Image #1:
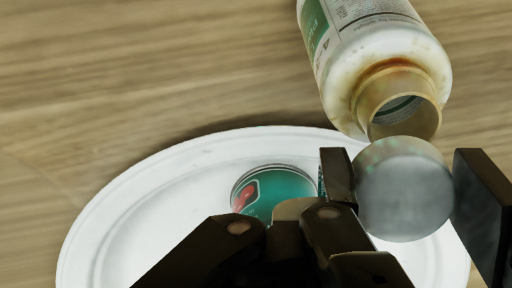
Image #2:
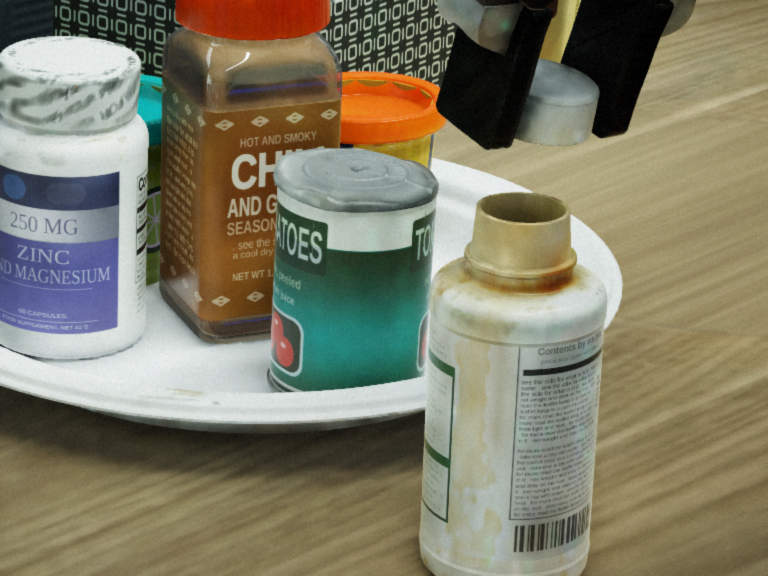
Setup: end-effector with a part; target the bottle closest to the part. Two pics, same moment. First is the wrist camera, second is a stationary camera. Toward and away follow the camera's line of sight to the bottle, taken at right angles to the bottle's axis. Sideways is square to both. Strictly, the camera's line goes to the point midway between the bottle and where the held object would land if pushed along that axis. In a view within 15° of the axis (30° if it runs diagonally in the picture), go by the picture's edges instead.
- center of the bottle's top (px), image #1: (404, 125)
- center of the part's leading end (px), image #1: (396, 180)
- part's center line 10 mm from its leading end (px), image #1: (403, 198)
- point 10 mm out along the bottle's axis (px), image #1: (414, 144)
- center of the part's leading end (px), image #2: (532, 122)
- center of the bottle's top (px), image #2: (523, 207)
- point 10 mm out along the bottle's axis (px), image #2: (526, 167)
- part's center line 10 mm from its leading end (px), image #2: (542, 83)
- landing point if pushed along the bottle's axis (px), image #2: (527, 194)
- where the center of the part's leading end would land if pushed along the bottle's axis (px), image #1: (380, 142)
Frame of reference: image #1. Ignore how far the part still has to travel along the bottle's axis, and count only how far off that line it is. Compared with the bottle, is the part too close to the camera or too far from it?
Too far
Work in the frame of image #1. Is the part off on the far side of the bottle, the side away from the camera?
Yes
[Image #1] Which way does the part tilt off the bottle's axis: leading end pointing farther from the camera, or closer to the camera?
farther
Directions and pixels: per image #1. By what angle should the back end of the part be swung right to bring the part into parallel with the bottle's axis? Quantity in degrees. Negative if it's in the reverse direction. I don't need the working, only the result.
0
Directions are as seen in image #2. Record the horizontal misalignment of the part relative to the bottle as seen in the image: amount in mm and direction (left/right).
1 mm right
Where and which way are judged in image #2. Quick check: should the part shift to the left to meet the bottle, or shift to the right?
It should shift to the left.
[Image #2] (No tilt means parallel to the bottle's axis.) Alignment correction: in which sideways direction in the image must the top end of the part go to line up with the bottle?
Left
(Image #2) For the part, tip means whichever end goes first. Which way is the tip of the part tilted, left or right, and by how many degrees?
Left, 10 degrees
